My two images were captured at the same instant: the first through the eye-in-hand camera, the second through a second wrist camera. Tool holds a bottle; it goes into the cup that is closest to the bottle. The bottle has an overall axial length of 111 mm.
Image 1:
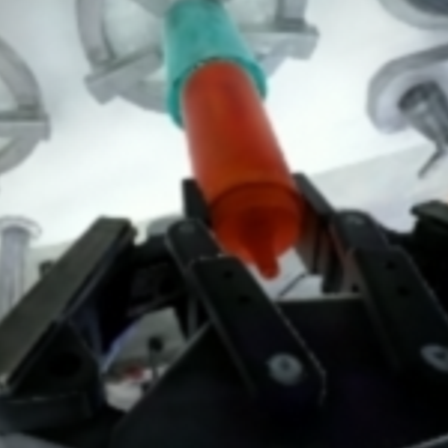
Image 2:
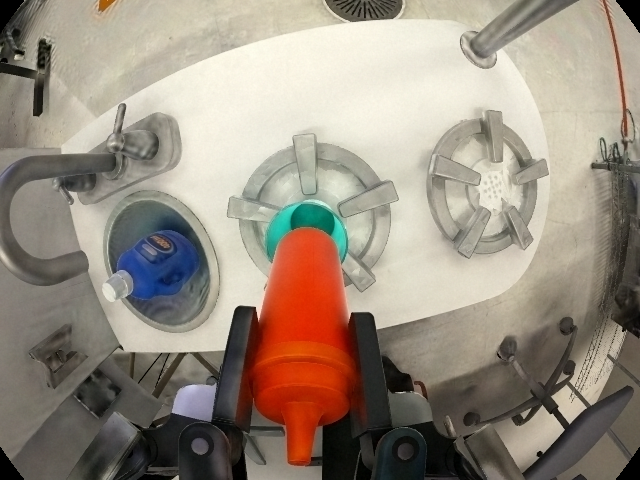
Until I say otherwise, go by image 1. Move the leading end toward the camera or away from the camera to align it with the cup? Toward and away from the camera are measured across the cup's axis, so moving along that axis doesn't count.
away

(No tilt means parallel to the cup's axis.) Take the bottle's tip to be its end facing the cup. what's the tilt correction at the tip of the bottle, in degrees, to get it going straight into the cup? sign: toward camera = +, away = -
+12°

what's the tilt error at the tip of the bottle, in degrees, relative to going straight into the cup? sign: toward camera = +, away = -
-12°
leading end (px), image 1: (217,96)
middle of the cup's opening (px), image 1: (217,100)
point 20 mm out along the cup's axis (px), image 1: (225,128)
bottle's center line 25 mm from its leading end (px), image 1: (225,123)
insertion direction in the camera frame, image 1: [-0.12, -0.79, 0.60]
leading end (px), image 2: (307,255)
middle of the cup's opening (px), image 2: (306,243)
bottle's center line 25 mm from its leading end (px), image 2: (306,280)
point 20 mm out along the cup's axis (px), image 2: (303,254)
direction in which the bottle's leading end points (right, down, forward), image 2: [-0.02, -0.44, 0.90]
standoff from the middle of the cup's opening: 4.0 mm
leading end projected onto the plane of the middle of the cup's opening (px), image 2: (307,253)
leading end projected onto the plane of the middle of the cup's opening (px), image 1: (216,91)

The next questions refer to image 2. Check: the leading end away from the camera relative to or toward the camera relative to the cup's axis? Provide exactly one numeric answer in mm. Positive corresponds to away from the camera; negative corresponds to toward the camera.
+5.2

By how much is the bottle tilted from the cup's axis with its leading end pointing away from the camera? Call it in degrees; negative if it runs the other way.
-11
